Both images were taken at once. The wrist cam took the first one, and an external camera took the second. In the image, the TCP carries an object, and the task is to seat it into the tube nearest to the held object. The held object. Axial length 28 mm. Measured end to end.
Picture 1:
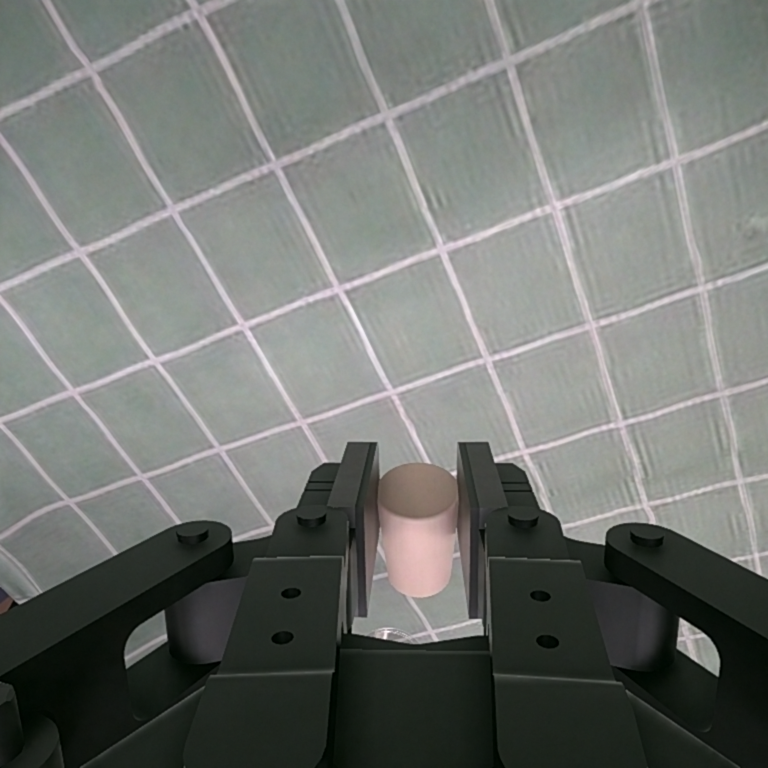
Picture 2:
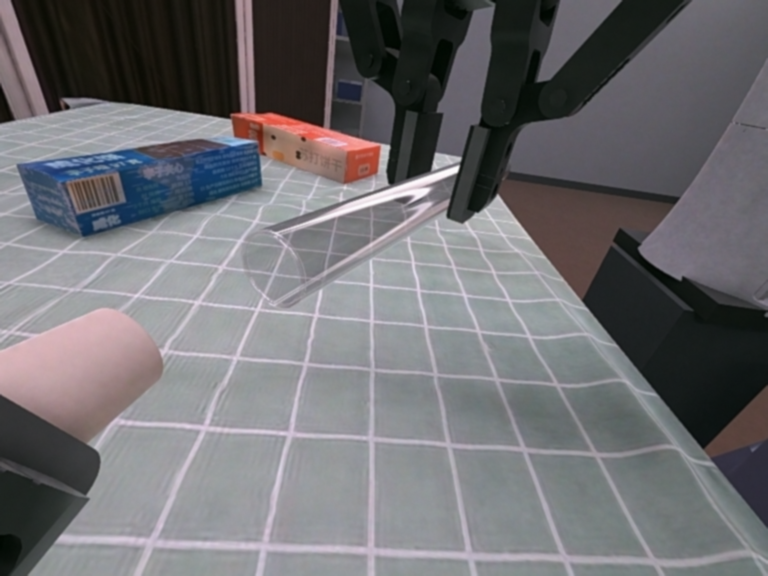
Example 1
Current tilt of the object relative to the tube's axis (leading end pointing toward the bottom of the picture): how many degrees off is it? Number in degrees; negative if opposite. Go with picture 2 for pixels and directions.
-7
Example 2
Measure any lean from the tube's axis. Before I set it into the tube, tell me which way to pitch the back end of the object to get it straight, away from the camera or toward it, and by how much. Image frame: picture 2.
Away from the camera by 9°
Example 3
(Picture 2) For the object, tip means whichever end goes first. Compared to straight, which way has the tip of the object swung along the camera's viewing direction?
Away from the camera
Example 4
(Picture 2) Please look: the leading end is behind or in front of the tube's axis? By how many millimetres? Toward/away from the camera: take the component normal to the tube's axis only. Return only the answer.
3 mm behind
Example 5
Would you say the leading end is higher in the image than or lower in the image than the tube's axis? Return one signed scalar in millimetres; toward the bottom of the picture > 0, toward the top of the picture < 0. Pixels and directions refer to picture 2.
1
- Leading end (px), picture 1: (419, 573)
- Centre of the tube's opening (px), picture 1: (391, 658)
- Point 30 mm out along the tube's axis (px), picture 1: (411, 585)
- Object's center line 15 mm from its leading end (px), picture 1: (418, 529)
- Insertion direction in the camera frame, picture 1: [-0.15, 0.81, 0.56]
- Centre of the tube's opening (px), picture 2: (270, 271)
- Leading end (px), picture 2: (129, 345)
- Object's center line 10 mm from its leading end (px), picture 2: (69, 383)
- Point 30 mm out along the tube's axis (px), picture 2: (138, 332)
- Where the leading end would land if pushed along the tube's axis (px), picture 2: (265, 279)
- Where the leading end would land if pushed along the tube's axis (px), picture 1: (398, 649)
